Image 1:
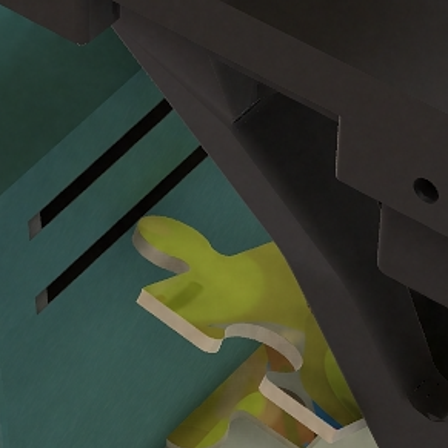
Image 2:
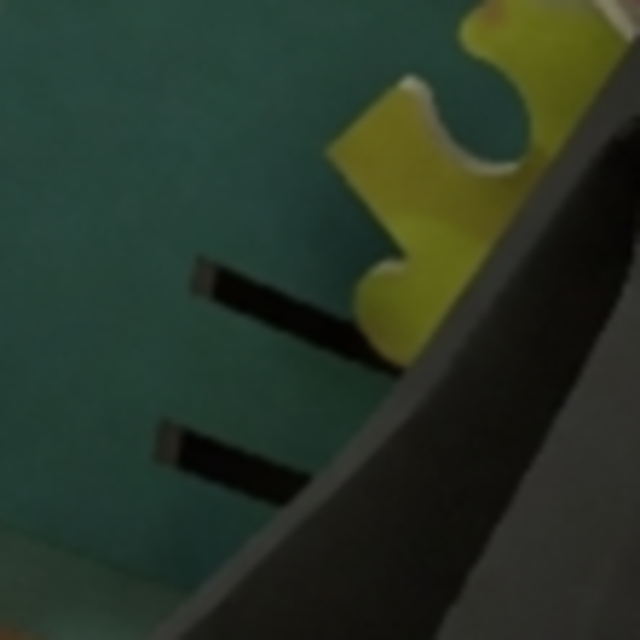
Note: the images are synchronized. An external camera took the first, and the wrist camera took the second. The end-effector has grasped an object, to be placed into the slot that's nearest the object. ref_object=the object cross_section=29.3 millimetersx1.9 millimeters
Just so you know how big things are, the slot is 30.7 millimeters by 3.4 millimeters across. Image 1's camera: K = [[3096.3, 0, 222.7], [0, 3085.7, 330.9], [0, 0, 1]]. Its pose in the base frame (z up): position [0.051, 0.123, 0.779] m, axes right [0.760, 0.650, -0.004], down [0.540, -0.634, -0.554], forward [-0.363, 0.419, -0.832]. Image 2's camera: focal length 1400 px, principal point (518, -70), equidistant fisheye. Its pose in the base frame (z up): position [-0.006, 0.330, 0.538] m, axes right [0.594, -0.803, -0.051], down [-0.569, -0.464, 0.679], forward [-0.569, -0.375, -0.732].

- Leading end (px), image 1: (142, 223)
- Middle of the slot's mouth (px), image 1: (133, 216)
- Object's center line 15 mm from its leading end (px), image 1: (236, 291)
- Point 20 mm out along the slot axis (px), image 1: (260, 305)
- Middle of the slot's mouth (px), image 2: (371, 349)
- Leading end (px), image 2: (377, 337)
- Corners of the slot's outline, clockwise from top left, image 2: (217, 264), (516, 391), (514, 424), (210, 299)
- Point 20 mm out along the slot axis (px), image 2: (508, 252)
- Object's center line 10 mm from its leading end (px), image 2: (443, 290)
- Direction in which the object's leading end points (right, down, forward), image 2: [-0.60, 0.57, 0.56]
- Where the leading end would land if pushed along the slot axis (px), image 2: (370, 342)
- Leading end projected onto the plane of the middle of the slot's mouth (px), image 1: (134, 218)

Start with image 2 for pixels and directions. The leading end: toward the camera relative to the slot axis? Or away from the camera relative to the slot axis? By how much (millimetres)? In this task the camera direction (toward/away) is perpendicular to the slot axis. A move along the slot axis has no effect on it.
0.4 mm away

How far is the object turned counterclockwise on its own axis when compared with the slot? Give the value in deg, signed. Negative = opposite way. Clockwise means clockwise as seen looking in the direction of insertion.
-34

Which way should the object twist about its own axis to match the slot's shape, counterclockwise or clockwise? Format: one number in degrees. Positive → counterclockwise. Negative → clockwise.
34

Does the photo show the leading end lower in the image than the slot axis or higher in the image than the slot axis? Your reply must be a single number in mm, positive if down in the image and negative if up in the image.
-0.5

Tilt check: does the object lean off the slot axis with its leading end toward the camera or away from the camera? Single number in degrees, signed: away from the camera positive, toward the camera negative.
-1

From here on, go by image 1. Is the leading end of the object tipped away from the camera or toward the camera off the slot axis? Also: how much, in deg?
0 degrees

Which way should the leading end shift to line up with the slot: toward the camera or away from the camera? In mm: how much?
0.6 mm toward
